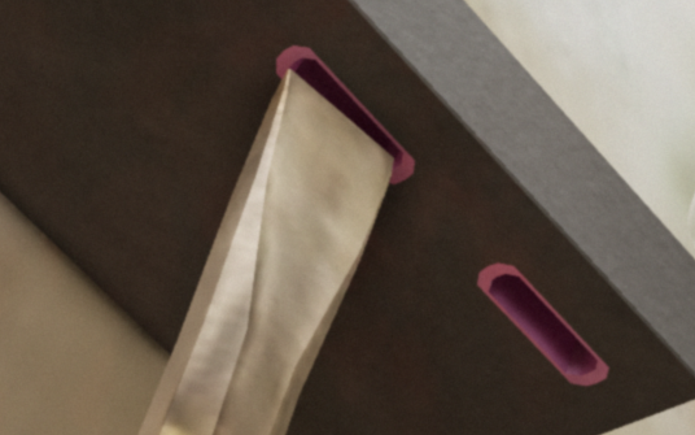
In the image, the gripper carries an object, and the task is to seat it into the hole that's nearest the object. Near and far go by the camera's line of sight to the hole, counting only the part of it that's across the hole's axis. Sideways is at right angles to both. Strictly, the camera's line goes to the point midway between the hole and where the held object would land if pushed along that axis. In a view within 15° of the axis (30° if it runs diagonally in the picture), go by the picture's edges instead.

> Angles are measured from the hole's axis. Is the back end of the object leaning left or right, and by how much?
Right, 8°
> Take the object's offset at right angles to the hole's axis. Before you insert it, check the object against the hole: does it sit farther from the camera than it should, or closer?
Closer
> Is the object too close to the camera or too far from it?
Too close
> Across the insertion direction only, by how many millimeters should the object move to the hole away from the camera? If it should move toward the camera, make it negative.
+2.9 mm
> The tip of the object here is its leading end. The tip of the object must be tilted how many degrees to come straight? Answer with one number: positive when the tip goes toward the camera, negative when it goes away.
-3°
